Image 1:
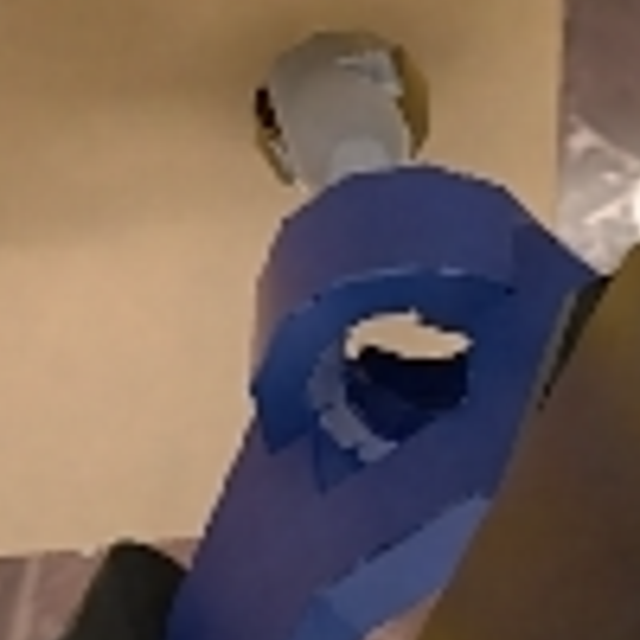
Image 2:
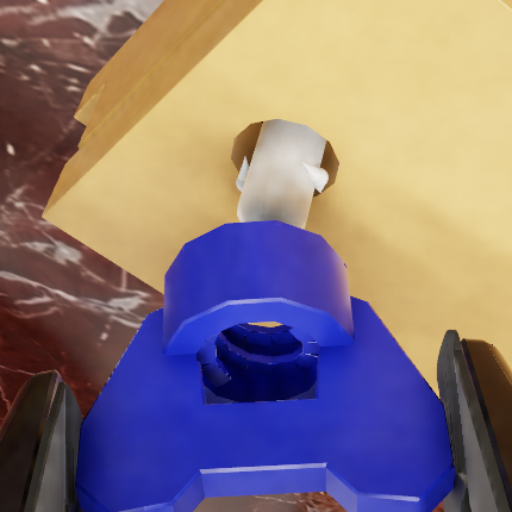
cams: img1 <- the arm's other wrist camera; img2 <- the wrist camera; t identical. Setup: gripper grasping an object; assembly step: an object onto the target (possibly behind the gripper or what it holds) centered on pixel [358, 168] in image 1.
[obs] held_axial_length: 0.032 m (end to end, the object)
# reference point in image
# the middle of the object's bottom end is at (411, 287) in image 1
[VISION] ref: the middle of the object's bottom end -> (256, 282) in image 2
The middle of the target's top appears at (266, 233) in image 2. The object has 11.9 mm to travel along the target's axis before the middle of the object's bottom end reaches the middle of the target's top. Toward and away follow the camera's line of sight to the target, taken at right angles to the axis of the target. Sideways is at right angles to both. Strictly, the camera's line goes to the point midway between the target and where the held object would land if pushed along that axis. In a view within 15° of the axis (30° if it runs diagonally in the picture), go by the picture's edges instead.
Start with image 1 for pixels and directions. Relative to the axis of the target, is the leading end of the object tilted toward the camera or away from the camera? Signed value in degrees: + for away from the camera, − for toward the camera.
-7

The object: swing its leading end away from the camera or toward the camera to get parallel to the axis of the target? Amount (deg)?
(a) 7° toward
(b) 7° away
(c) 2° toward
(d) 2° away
b

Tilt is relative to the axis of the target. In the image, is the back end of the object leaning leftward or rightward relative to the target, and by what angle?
Leftward, 12°

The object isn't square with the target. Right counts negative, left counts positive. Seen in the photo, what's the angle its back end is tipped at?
12°

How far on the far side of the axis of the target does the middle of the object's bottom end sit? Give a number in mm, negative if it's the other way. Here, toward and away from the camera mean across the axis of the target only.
5

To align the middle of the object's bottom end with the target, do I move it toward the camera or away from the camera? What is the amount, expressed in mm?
Toward, 5 mm

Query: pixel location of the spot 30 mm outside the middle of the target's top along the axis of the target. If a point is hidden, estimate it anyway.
(433, 353)

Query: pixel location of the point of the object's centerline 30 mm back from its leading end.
(421, 597)

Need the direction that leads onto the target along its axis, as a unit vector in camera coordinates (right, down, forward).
[-0.16, -0.33, 0.93]

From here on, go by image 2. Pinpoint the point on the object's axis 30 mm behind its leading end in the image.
(265, 504)

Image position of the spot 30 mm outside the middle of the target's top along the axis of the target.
(212, 430)

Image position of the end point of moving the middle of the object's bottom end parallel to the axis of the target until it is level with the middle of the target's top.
(276, 210)

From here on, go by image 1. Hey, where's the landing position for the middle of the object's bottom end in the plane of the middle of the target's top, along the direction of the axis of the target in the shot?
(383, 219)
